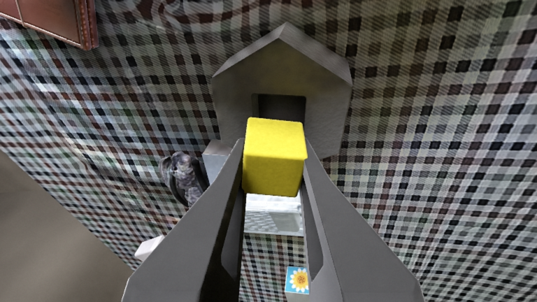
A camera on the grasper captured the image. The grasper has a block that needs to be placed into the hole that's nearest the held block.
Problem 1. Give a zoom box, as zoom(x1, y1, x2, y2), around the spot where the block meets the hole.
zoom(190, 60, 340, 210)
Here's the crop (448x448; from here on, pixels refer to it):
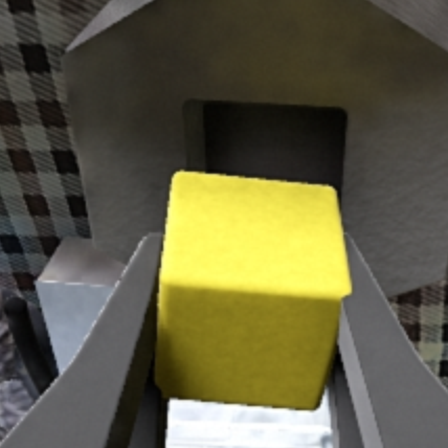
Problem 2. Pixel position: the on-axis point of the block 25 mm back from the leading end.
(244, 342)
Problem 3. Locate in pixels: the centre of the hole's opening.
(263, 175)
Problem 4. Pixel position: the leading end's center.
(246, 238)
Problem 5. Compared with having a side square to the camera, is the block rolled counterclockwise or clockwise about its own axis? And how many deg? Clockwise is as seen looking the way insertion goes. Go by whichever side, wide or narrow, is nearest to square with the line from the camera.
clockwise, 6.2°
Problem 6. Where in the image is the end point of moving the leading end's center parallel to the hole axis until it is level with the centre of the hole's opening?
(261, 184)
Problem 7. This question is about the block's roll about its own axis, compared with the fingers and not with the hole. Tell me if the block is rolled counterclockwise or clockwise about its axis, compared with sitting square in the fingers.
clockwise
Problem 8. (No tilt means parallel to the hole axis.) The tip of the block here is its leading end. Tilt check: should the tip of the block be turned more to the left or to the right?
right
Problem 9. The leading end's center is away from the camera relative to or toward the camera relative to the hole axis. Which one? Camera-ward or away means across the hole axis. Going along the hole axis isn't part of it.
away
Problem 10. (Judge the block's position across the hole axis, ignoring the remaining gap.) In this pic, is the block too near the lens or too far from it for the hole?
Too far
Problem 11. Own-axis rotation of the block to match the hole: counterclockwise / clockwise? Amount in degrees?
counterclockwise, 8.0°
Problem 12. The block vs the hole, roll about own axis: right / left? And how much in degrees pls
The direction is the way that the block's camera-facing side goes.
right, 8.0°
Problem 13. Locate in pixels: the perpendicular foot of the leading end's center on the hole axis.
(248, 229)
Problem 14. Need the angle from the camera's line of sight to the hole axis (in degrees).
32.0°
